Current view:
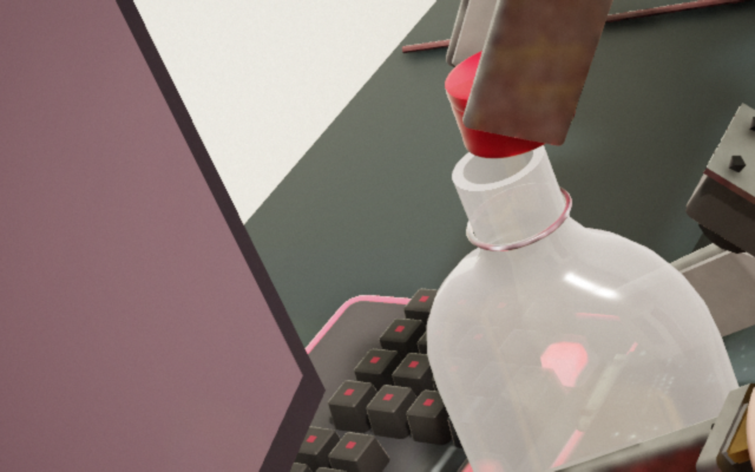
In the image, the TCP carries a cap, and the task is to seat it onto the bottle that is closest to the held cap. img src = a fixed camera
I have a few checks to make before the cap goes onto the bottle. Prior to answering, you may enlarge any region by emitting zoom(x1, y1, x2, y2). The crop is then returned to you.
zoom(440, 30, 680, 270)
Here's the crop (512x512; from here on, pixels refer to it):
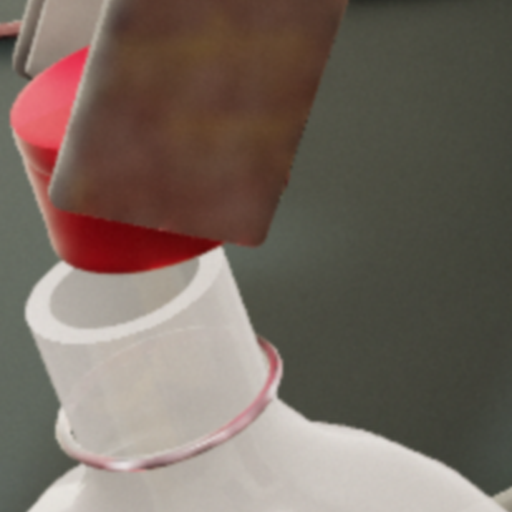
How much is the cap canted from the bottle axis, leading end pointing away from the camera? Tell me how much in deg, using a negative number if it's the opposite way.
-1
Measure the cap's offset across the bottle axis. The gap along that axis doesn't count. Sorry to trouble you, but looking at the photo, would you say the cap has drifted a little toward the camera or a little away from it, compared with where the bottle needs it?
away
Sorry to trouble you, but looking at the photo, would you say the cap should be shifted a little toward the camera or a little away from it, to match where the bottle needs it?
toward
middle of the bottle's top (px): (123, 282)
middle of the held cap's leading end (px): (170, 205)
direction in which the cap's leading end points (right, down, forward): [0.34, 0.81, 0.48]
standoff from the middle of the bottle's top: 2.2 mm
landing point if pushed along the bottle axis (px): (175, 219)
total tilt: 1°
